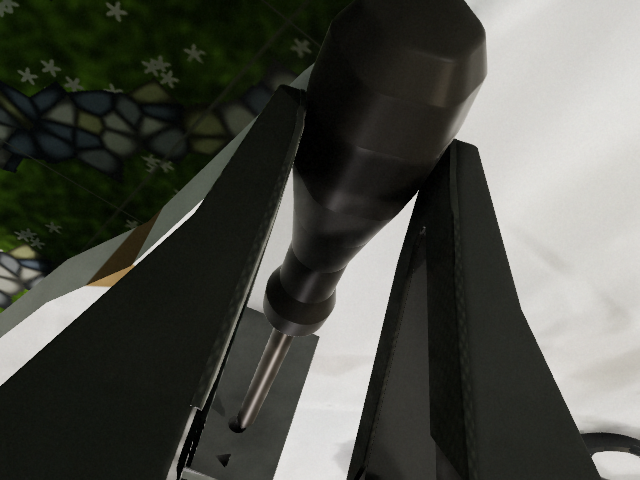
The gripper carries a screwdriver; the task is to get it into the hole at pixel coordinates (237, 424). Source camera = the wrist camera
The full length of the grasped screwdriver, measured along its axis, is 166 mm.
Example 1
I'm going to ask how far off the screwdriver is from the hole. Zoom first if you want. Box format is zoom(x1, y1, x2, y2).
zoom(160, 350, 290, 480)
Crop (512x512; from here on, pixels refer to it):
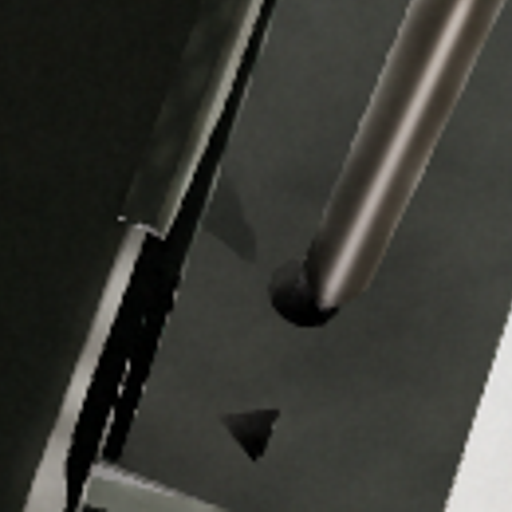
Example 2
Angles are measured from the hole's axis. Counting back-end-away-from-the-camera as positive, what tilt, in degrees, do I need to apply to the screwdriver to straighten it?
8.0 degrees
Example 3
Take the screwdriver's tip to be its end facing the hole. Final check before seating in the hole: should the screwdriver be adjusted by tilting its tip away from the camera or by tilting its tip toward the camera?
It should be adjusted by tilting its tip 8.0° toward the camera.
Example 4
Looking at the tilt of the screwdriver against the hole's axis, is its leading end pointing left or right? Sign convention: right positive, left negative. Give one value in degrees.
0.7
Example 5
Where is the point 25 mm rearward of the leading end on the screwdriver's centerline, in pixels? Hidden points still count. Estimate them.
[375, 183]
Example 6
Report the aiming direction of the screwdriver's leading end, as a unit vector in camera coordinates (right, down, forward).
[-0.24, 0.56, 0.79]
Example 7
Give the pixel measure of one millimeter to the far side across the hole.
10.5
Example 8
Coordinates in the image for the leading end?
[325, 297]
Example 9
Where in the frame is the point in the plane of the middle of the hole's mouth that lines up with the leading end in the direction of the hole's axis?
[302, 345]
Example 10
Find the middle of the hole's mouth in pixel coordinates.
[306, 291]
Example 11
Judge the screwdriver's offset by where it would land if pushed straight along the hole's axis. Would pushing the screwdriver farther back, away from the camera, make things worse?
No
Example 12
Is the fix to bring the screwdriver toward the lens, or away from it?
Away from the lens, 5 mm.
